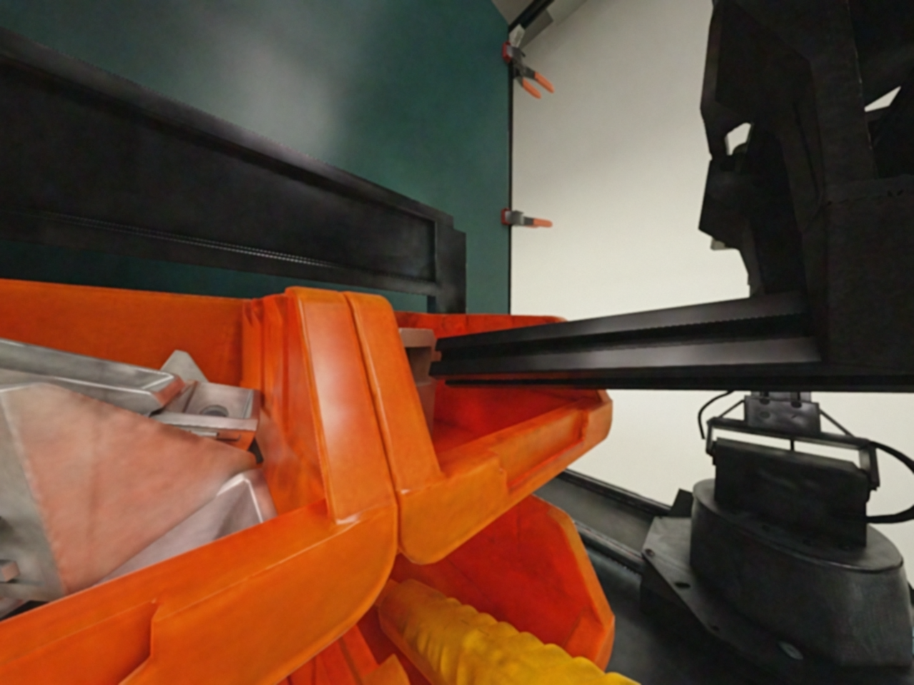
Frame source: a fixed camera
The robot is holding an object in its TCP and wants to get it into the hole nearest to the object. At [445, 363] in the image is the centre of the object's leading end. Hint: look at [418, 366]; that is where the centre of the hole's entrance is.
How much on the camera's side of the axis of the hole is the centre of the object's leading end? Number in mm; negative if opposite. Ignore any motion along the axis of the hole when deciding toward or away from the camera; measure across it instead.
-4.0
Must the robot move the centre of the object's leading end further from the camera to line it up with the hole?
No
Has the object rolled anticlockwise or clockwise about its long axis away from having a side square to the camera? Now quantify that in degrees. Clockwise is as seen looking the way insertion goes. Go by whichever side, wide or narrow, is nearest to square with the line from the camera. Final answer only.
25° clockwise
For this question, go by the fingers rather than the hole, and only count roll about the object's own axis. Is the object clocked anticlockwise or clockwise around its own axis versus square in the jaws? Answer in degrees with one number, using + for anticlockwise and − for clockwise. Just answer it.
-10
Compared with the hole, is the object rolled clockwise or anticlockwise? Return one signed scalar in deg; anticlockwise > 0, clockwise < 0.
-27
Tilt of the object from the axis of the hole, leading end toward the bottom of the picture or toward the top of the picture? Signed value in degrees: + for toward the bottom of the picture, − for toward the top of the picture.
6
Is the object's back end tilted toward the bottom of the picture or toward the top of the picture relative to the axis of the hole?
Up
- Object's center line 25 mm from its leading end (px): [487, 361]
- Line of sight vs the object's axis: 51°
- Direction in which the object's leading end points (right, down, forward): [-0.80, 0.09, 0.59]
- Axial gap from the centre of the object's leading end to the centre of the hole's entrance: 14.8 mm
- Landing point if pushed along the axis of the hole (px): [423, 361]
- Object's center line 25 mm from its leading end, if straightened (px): [487, 367]
